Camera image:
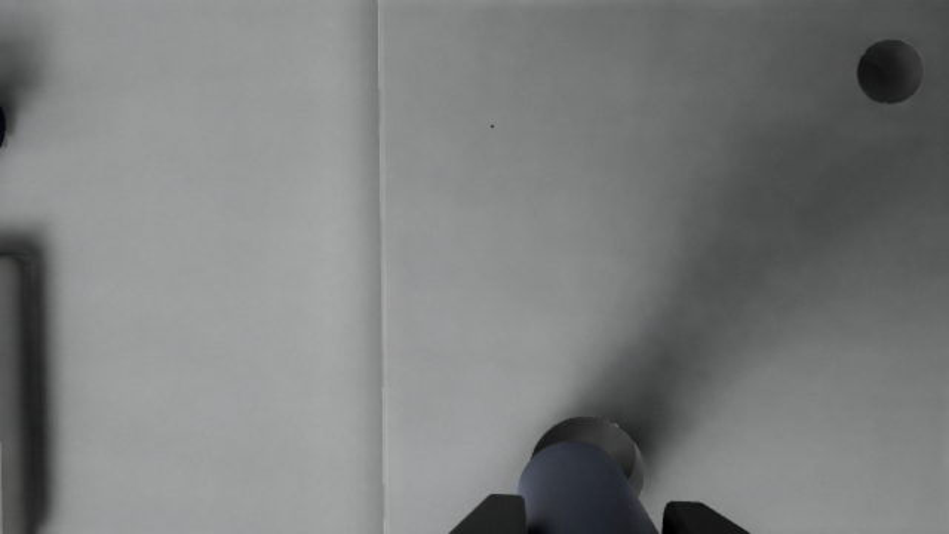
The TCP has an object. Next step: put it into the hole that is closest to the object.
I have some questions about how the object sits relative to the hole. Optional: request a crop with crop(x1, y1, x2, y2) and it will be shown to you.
crop(430, 284, 680, 534)
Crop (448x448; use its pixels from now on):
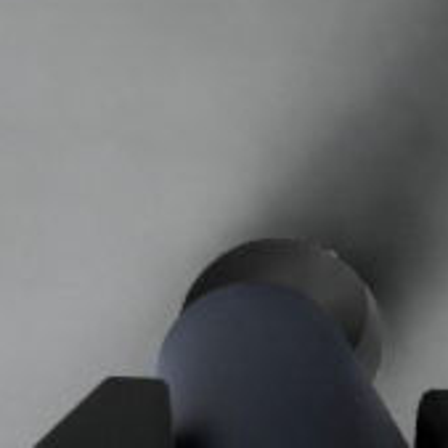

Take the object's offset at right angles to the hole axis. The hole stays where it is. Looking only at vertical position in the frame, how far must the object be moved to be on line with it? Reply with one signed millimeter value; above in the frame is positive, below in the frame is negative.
+2 mm

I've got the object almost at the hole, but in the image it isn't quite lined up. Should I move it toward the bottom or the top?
top

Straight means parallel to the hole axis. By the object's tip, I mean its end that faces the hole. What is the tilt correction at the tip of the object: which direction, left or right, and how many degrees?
Right, 4°

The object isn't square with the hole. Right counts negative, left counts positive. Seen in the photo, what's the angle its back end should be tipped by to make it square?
4°

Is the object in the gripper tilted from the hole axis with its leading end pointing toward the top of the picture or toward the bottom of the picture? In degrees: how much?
1° down

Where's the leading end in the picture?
(254, 378)

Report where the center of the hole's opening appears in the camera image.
(279, 339)

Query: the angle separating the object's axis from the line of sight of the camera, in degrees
14

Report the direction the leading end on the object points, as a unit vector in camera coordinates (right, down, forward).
[0.02, 0.00, 1.00]

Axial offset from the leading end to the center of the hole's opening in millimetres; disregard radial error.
Hard to tell when looking along the axis: roughly 0 to 14 mm. A side view would settle it.

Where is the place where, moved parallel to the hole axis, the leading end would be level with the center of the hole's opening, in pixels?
(253, 362)
